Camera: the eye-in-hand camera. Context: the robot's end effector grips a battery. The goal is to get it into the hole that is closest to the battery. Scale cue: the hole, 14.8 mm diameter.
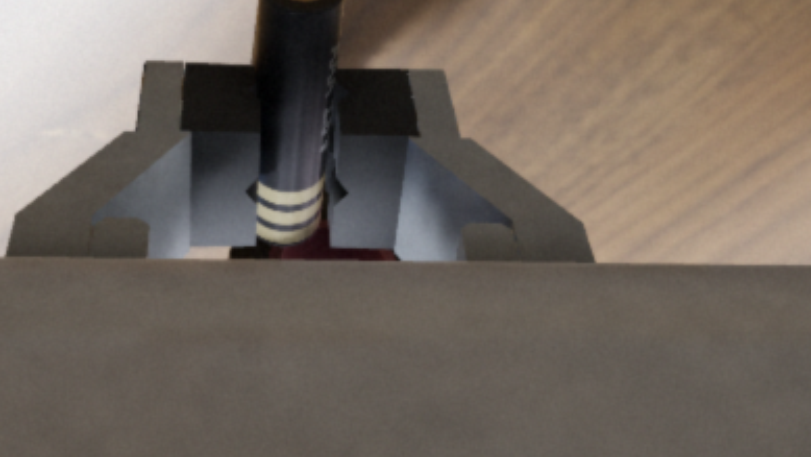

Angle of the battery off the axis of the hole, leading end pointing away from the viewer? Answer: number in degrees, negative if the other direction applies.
+10
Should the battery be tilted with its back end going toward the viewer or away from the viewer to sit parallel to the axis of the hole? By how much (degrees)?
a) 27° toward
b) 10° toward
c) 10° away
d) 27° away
c
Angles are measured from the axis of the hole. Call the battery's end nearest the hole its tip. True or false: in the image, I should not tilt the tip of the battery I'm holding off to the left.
False
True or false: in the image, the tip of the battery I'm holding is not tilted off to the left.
True
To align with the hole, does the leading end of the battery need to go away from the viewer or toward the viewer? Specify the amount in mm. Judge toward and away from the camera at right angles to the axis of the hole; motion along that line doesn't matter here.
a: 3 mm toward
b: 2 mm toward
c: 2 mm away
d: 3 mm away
a
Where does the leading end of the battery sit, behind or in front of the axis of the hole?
Behind
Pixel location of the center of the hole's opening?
[333, 263]
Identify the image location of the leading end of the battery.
[283, 223]
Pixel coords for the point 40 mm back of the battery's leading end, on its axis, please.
[300, 11]
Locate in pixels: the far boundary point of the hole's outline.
[338, 228]
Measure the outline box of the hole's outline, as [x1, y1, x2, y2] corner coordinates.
[281, 228, 386, 301]
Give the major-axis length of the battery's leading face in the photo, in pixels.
73 px
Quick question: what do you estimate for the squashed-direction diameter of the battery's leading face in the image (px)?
56 px
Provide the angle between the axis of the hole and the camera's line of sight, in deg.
48°
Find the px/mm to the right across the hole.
7.1
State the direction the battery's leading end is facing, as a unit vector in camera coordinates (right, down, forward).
[-0.11, 0.71, 0.69]
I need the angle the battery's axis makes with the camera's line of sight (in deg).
39°
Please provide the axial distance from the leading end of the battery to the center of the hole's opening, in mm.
3 mm
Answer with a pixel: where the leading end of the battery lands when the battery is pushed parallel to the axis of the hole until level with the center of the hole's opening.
[280, 238]
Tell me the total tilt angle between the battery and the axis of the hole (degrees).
10°
